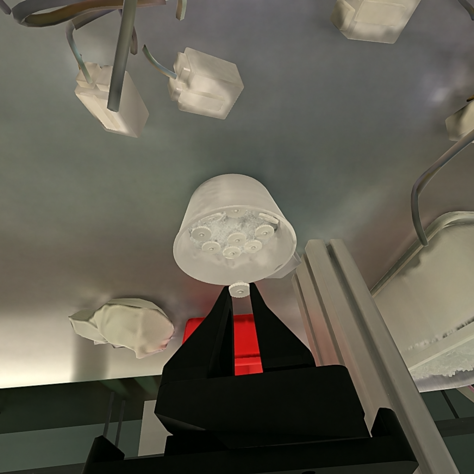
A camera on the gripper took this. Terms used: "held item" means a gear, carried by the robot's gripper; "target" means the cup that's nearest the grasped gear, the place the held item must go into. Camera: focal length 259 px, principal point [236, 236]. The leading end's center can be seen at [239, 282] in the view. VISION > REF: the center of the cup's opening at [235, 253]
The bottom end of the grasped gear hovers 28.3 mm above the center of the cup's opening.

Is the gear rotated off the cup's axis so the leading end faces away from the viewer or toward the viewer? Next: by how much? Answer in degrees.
Hard to tell from this view: somewhere between 23° toward and 16° away. A closer look or another angle would help.
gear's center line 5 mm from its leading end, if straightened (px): [240, 288]
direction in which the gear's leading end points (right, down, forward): [-0.06, -0.73, 0.68]
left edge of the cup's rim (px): [178, 260]
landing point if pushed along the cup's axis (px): [235, 250]
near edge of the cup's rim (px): [230, 210]

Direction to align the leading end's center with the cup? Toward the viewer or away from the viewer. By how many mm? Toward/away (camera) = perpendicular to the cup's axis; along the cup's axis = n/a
4 mm away
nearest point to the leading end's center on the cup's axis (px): [239, 285]
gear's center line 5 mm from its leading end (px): [239, 288]
